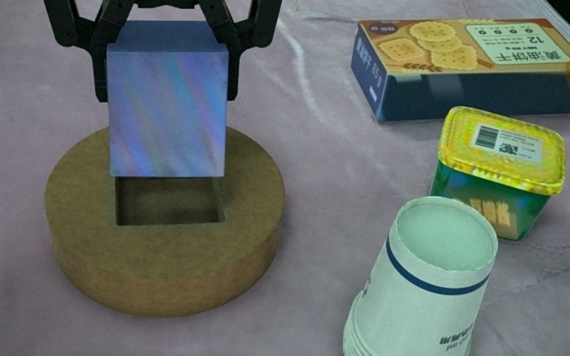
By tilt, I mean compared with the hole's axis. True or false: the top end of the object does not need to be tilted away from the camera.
True
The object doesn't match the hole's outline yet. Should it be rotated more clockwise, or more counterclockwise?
It should be rotated more counterclockwise.
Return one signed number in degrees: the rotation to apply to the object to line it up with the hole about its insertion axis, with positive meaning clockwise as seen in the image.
-2.8
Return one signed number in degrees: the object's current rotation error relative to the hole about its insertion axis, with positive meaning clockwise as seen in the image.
2.8
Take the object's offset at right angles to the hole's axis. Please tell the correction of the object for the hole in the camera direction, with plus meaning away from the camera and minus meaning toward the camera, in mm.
+4.0 mm
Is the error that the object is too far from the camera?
No
